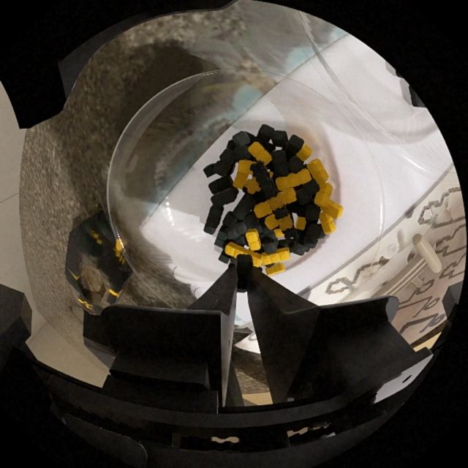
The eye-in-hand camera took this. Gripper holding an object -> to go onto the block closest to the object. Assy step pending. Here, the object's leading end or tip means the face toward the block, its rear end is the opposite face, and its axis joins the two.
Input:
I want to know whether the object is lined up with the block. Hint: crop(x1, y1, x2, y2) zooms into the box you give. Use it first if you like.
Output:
crop(190, 220, 290, 320)
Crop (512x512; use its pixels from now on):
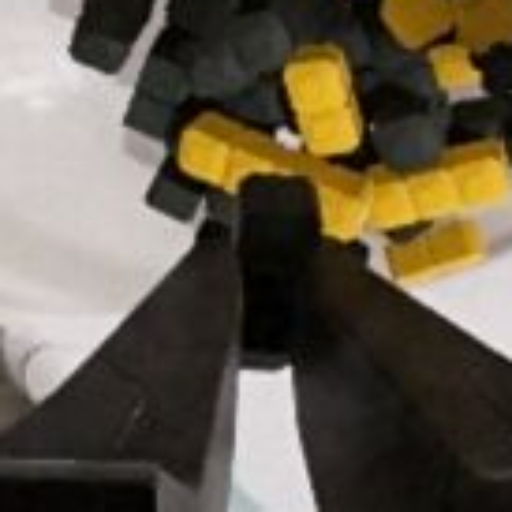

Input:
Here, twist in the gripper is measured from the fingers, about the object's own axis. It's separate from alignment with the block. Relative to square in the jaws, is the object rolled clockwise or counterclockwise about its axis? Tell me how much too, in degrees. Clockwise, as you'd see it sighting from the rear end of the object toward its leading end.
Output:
Clockwise, 5 deg

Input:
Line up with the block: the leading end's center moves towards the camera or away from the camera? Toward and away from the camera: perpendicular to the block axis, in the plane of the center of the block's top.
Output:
Towards

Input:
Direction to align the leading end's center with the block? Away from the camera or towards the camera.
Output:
Towards

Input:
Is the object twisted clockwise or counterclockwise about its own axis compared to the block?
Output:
Clockwise

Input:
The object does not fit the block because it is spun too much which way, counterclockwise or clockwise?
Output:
clockwise

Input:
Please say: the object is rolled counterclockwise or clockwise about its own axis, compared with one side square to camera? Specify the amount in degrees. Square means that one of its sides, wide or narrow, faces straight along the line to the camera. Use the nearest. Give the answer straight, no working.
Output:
Clockwise, 13 deg

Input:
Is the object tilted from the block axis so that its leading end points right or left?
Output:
Left

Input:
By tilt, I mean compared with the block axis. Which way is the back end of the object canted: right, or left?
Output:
It's canted right.
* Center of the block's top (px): (320, 112)
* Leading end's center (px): (263, 257)
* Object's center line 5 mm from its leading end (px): (266, 288)
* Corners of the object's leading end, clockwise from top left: (239, 170), (319, 176), (284, 333), (212, 328)
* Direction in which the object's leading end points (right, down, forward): [-0.04, -0.51, 0.86]
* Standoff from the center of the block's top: 31 mm
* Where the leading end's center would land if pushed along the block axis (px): (306, 115)
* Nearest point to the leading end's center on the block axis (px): (280, 255)
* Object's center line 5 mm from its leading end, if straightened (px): (254, 286)
